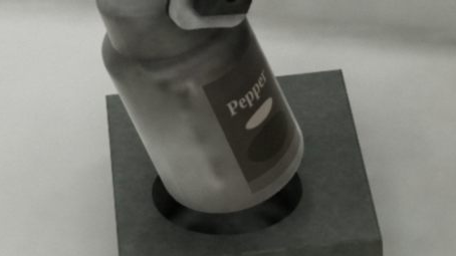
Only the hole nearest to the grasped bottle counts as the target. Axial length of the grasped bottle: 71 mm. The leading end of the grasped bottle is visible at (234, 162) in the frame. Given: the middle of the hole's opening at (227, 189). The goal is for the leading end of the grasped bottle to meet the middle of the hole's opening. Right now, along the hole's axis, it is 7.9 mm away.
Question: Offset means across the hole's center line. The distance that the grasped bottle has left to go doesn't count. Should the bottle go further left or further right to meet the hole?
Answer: left

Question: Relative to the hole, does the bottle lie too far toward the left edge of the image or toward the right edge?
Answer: It lies too far toward the right edge.
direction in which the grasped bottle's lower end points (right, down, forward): [0.29, 0.68, 0.68]
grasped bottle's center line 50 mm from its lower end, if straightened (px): (221, 13)

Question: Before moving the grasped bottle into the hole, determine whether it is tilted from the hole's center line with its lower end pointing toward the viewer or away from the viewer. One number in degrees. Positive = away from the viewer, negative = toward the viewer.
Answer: +7
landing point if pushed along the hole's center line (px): (236, 185)

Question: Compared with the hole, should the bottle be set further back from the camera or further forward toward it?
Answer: Further forward

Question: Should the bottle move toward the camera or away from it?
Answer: toward
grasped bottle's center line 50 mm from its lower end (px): (177, 35)
